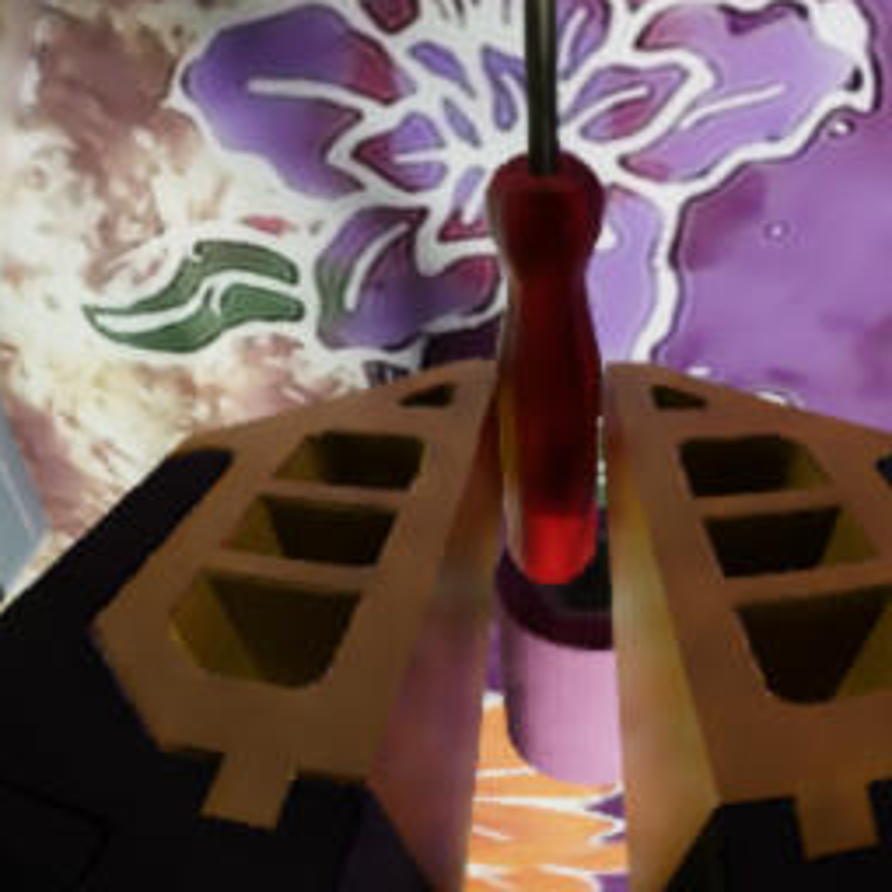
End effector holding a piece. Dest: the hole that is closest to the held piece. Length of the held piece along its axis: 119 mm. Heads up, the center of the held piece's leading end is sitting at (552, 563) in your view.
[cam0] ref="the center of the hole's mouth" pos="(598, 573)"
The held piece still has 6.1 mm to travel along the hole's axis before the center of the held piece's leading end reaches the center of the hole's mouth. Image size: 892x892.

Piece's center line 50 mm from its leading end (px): (545, 245)
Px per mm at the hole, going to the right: 7.4
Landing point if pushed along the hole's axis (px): (552, 592)
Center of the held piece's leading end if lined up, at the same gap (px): (599, 545)

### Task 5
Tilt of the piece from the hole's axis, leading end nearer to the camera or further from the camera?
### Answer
Further

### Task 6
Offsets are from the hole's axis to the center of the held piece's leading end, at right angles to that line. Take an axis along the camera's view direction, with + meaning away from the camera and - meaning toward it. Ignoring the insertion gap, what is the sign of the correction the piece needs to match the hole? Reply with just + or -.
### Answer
+

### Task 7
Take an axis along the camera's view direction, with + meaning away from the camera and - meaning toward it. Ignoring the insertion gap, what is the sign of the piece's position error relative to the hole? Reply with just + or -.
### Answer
-
